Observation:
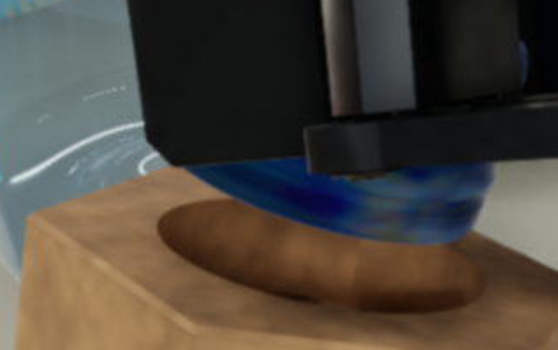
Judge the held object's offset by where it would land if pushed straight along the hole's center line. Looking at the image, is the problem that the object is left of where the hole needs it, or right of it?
It's left of it.
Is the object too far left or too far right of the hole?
left
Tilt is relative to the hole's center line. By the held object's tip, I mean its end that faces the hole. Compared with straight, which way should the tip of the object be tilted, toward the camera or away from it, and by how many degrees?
Toward the camera, 2°
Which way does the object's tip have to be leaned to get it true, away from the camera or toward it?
Toward
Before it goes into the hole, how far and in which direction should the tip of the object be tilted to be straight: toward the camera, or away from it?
2° toward the camera
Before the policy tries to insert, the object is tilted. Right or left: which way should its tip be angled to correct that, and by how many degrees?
Right, 6 degrees
